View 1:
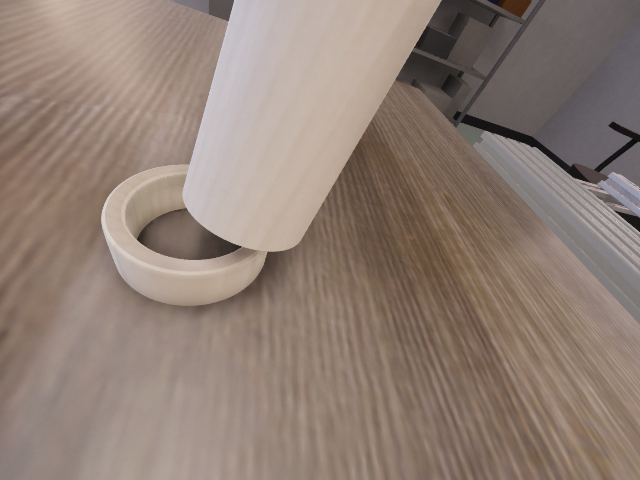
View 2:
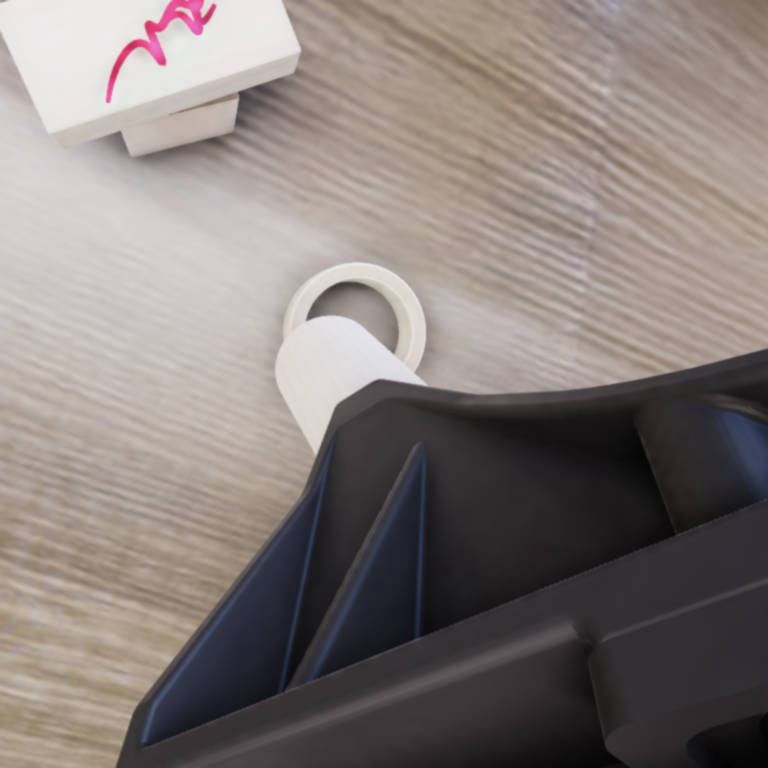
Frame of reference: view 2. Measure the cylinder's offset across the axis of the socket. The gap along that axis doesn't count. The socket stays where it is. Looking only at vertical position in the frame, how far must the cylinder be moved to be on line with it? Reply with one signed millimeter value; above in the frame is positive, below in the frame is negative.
+9 mm
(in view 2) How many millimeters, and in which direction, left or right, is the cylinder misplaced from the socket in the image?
11 mm, left
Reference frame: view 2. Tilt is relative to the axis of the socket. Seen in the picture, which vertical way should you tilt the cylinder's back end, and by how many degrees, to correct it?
Up, 15°
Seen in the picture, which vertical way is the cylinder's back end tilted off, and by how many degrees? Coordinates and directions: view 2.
Down, 15°
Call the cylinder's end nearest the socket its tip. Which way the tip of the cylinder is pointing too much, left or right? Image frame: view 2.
It points too much to the left.
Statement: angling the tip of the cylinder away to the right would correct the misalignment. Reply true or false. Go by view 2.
true
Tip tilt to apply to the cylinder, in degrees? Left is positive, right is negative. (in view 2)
-5°
